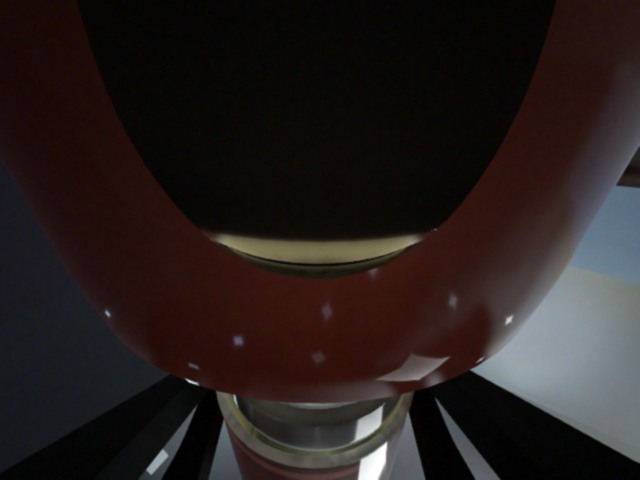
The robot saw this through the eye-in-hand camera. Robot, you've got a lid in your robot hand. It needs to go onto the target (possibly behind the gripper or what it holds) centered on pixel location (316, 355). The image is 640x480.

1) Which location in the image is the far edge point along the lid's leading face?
(316, 294)
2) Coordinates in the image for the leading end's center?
(315, 355)
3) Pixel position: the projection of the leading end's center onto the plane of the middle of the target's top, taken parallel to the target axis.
(315, 338)
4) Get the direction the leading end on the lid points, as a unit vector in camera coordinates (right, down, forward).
[0.01, -0.89, -0.46]
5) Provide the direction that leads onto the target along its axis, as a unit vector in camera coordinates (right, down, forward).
[0.02, -0.85, -0.52]
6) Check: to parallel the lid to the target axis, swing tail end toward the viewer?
No
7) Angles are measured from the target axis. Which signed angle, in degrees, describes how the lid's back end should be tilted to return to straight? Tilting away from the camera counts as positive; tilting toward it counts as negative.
+3.9°
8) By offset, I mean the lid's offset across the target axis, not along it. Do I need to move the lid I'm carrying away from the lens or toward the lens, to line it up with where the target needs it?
I need to move it toward the lens.
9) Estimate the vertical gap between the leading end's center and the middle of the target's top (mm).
8.5 mm
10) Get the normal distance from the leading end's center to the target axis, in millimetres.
6.3 mm
